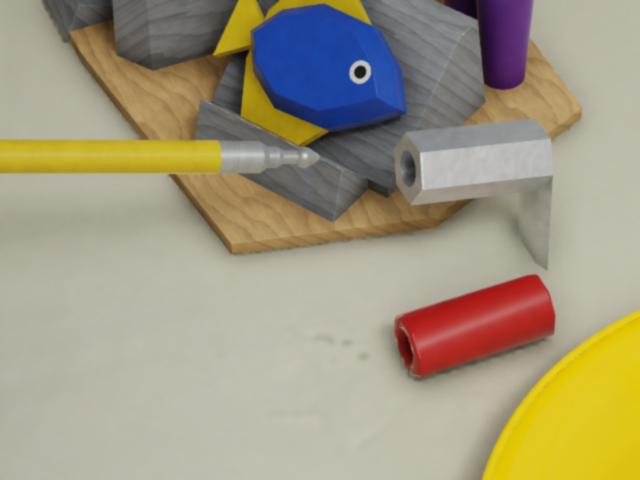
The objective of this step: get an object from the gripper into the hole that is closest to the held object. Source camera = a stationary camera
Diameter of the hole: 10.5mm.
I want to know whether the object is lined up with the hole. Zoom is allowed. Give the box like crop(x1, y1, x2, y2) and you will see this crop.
crop(200, 30, 430, 260)
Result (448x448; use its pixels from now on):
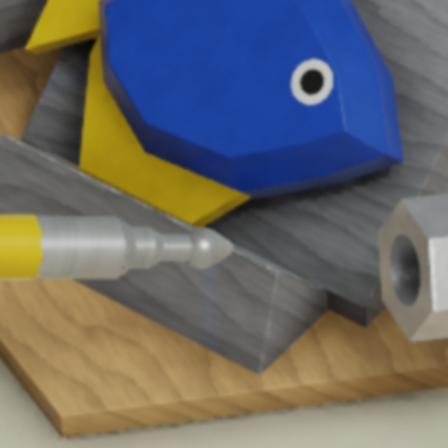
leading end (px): (231, 247)
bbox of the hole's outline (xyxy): [390, 234, 420, 306]
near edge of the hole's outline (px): (419, 268)
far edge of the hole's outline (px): (390, 271)
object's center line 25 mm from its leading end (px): (66, 247)
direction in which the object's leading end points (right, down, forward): [0.94, -0.01, 0.35]
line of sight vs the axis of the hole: 66°
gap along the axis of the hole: 23.8 mm
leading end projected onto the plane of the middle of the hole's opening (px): (382, 231)
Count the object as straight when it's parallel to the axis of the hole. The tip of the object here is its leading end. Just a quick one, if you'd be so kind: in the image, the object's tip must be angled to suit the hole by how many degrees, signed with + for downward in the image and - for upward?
-6°
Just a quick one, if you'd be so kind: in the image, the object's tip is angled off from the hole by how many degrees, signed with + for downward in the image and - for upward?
+6°
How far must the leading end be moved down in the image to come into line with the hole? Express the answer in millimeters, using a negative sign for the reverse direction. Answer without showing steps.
5.9
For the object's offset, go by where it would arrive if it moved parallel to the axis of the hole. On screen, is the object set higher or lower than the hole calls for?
higher
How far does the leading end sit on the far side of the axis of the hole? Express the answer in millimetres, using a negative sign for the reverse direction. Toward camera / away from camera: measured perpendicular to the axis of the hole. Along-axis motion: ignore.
6.7
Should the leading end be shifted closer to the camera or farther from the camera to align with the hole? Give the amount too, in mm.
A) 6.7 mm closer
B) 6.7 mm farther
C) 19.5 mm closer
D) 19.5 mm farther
A
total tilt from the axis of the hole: 6°
